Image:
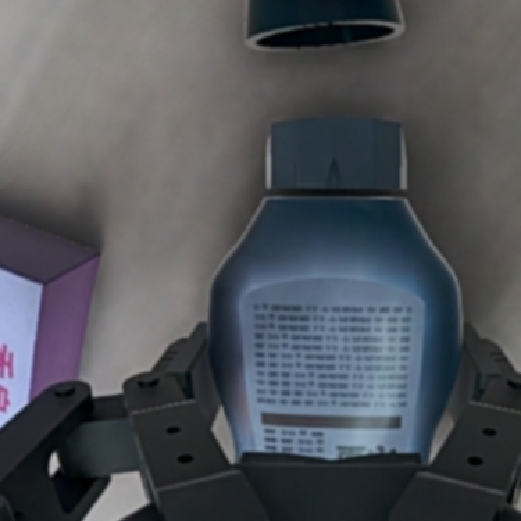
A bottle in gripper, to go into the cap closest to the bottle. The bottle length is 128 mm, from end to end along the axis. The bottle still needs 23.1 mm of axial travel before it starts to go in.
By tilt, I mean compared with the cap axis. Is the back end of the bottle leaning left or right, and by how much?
Left, 6°
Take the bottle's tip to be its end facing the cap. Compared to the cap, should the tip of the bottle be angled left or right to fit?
Left.
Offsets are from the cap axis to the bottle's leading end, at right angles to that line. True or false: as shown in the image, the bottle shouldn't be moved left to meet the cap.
False
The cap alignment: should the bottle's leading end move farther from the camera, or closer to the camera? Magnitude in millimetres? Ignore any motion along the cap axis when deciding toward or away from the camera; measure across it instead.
Can't tell exactly from this view: somewhere between 5.0 mm closer and 5.0 mm farther. A closer look or another angle would help.
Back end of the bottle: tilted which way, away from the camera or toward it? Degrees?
Toward the camera, 8°
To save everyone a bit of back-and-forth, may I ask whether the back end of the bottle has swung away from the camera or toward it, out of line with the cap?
Toward
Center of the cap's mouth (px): (324, 36)
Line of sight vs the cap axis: 81°
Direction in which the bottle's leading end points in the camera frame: [0.00, -0.97, -0.23]
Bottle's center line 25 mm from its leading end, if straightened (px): (345, 222)
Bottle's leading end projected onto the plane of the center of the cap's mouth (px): (327, 36)
